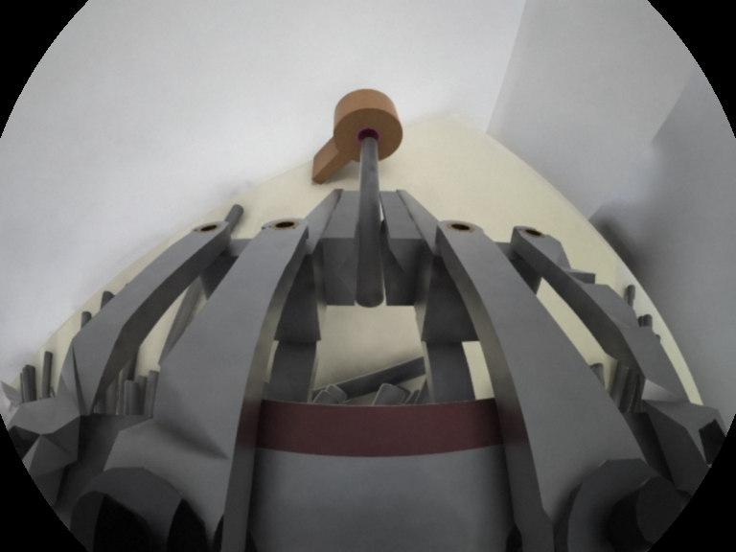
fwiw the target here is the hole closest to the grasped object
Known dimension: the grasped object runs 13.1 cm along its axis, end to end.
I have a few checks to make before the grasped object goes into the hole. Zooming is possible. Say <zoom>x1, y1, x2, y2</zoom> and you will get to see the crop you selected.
<zoom>300, 90, 400, 190</zoom>
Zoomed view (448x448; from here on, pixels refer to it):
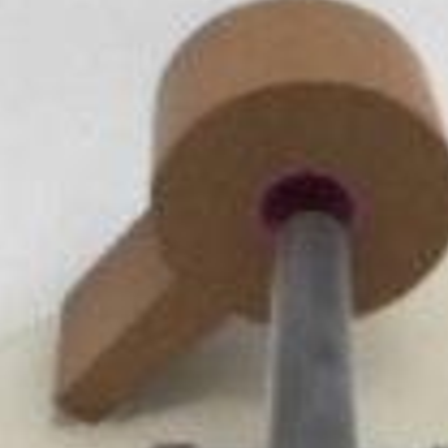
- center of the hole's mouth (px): (307, 212)
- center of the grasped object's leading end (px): (311, 238)
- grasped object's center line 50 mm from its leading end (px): (311, 398)
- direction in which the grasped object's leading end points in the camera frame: [0.00, -0.79, 0.61]
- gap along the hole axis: 7.4 mm
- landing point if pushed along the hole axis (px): (307, 213)
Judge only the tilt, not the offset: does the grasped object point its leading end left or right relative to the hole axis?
right
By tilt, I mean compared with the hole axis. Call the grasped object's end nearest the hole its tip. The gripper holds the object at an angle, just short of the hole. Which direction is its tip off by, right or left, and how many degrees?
Right, 3 degrees
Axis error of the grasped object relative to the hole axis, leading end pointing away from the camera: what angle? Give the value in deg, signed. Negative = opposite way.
11
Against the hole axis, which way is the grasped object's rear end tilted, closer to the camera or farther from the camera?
closer
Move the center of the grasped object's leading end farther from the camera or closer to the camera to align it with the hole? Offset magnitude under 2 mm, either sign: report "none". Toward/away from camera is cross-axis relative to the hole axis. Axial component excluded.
none
